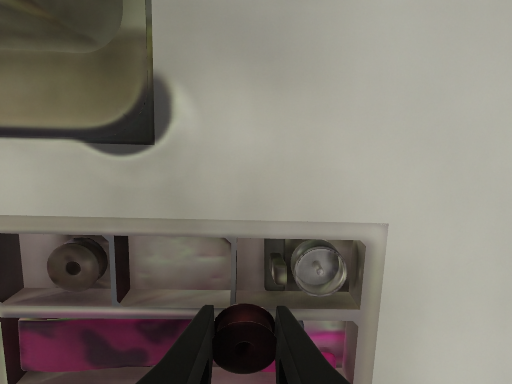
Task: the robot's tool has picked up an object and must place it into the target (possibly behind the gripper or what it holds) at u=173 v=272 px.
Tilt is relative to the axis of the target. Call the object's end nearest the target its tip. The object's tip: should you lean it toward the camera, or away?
away

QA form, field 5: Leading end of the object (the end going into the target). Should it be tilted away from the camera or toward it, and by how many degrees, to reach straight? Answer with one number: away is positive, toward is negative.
11.0°

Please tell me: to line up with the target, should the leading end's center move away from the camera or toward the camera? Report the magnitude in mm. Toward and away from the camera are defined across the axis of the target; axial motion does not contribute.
Toward, 3.1 mm

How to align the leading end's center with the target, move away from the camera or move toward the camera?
Toward
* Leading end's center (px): [244, 328]
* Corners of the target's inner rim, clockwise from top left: [113, 235], [231, 237], [230, 308], [116, 307]
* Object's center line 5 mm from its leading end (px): [244, 340]
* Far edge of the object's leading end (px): [237, 351]
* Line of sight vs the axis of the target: 26.4 deg
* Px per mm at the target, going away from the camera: 2.4
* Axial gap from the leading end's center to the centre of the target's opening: 22.3 mm
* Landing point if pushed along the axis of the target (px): [244, 295]
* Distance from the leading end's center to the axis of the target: 29.0 mm
